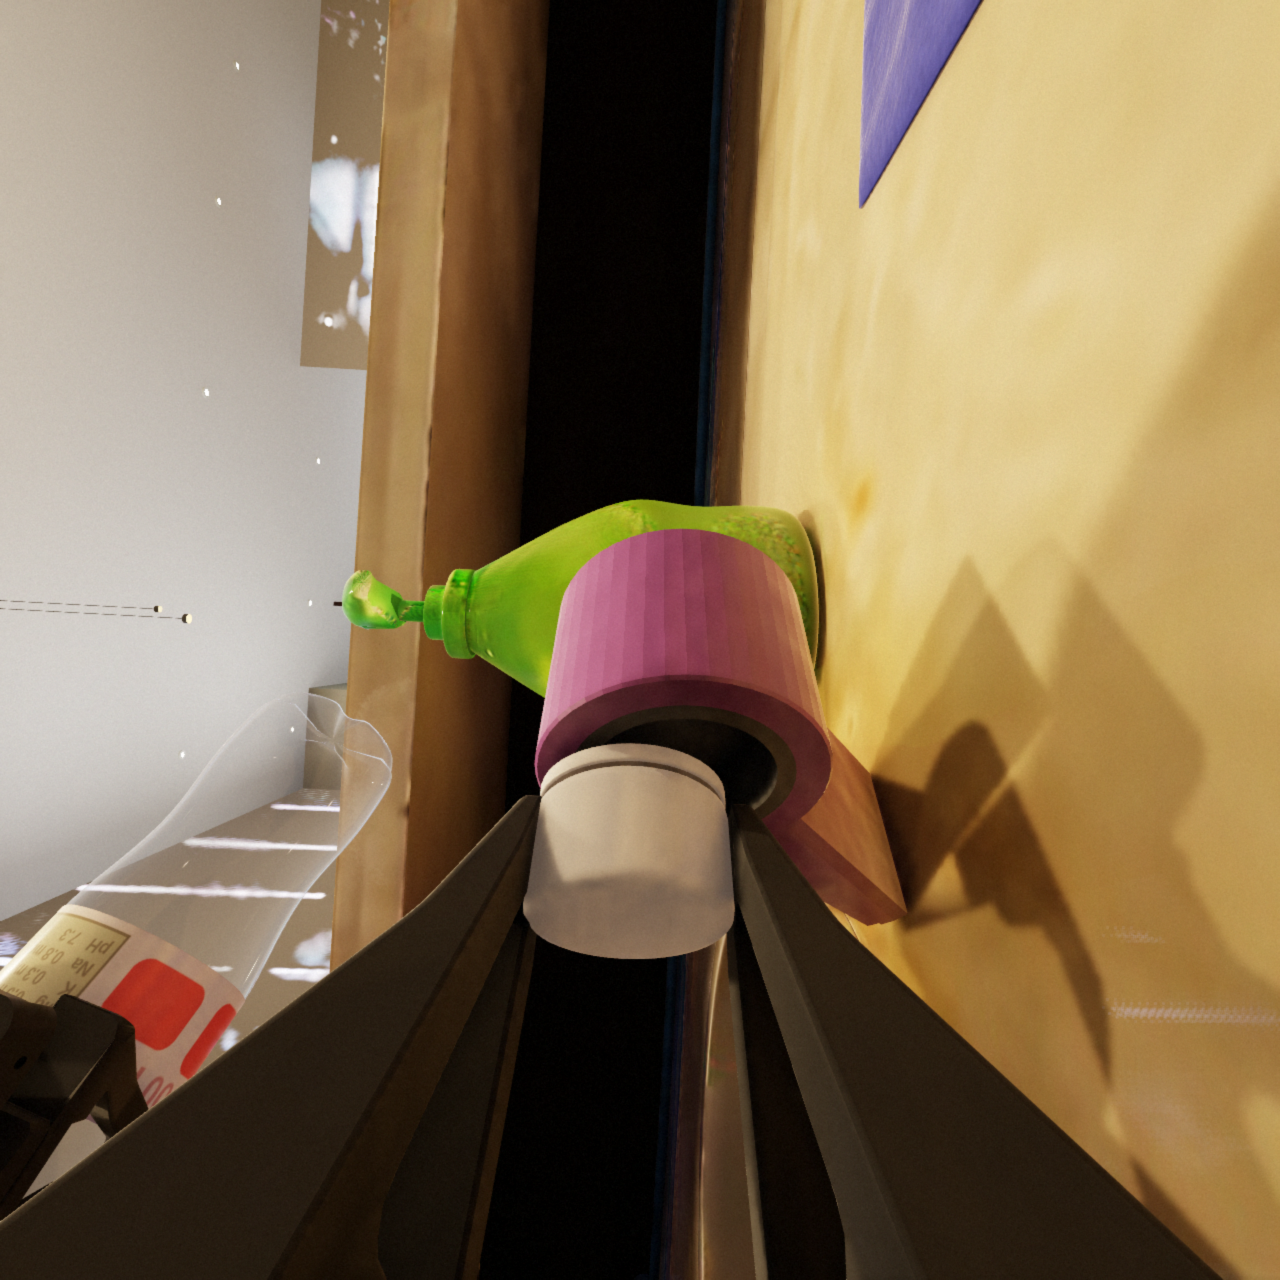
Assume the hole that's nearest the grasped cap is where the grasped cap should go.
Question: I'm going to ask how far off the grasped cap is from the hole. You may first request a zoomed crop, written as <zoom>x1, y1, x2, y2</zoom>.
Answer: <zoom>370, 630, 820, 1080</zoom>
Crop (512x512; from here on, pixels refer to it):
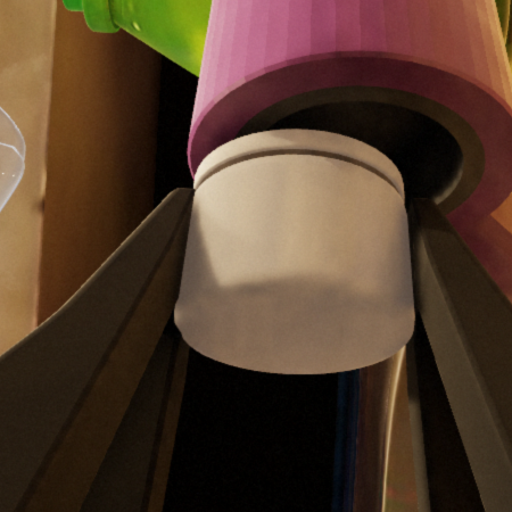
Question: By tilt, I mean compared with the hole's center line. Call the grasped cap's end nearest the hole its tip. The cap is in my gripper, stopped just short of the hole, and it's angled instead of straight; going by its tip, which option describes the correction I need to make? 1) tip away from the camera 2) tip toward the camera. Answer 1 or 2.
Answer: 1
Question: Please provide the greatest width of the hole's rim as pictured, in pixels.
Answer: 215 px
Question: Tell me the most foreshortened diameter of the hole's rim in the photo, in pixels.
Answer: 125 px
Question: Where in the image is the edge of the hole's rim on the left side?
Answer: [248, 168]
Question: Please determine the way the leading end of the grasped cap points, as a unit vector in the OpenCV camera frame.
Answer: [0.02, -0.72, 0.69]
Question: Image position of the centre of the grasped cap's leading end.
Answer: [298, 187]
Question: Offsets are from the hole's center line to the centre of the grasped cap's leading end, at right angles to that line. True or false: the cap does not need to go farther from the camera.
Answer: True
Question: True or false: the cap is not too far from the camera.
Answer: False
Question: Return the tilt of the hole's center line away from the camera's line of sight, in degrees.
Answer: 55.2 deg
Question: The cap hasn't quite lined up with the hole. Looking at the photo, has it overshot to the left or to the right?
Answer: It has overshot to the left.
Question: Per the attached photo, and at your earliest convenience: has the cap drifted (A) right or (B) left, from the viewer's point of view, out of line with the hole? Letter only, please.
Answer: B
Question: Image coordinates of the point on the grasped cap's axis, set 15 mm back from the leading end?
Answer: [295, 287]
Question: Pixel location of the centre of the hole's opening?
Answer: [355, 169]
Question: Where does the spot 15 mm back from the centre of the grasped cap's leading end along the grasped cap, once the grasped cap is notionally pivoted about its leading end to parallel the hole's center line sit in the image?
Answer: [295, 284]
